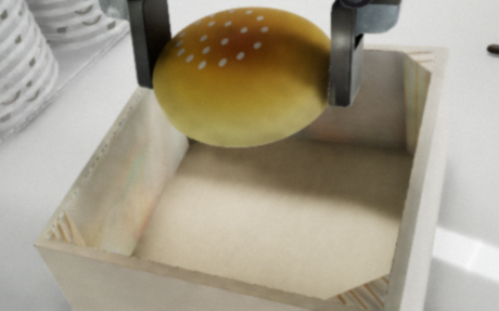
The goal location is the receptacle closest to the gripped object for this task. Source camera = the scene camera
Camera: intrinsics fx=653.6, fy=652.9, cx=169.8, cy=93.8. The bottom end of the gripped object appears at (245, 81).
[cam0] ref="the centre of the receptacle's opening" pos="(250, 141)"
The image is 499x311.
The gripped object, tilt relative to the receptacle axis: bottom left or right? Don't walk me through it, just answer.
Left

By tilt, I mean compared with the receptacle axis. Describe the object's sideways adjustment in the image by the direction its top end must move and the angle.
Left, 3°

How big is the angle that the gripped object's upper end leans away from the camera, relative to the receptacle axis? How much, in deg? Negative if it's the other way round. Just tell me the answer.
-4

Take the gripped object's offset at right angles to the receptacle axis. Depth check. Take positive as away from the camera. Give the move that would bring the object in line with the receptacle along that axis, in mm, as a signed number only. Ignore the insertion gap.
-5.1

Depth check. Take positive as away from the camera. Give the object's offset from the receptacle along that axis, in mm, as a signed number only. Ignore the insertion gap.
+5.1
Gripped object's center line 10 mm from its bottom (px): (242, 62)
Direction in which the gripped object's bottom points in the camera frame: [0.20, 0.71, 0.67]
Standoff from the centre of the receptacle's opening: 25.8 mm
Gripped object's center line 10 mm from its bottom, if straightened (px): (240, 61)
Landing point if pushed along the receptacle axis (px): (257, 130)
